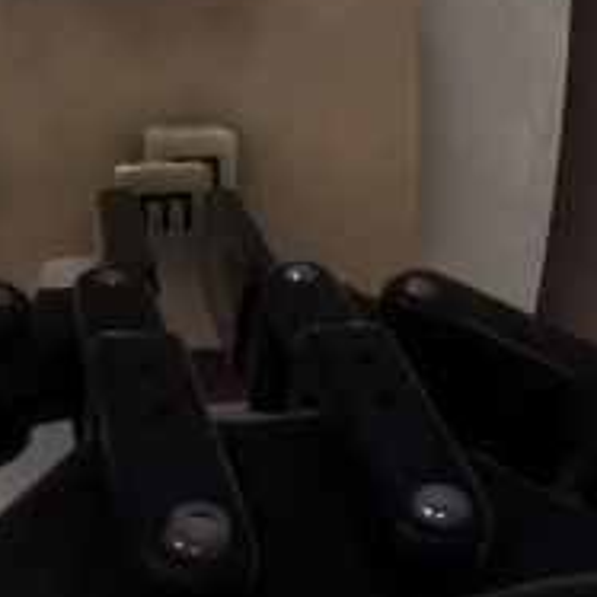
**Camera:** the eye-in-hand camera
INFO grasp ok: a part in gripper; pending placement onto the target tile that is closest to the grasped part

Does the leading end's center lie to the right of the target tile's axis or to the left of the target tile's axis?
Left

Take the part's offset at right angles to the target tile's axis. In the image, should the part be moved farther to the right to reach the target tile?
Yes

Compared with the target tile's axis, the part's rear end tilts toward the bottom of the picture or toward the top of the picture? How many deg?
Can't tell exactly from this view: probably between 20° up and 14° down. A closer look or another angle would help.

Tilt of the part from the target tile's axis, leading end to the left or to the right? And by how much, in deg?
Hard to tell from this view: somewhere between 29° left and 5° right. A closer look or another angle would help.

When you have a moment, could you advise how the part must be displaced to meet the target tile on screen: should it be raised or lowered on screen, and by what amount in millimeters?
Raised, 5.7 mm

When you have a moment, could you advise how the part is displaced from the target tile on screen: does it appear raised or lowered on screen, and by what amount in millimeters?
Lowered, 5.7 mm

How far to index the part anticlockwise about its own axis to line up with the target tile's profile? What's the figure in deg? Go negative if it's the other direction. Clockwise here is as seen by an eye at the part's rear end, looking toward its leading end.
-1

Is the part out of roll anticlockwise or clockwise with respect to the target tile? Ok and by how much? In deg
1° anticlockwise
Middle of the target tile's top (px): (195, 174)
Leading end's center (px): (159, 209)
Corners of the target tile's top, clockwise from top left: (152, 133), (236, 130), (237, 215), (153, 219)
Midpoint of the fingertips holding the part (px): (162, 234)
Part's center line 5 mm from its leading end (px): (163, 213)
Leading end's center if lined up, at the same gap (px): (207, 181)
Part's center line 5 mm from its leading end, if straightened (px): (163, 212)
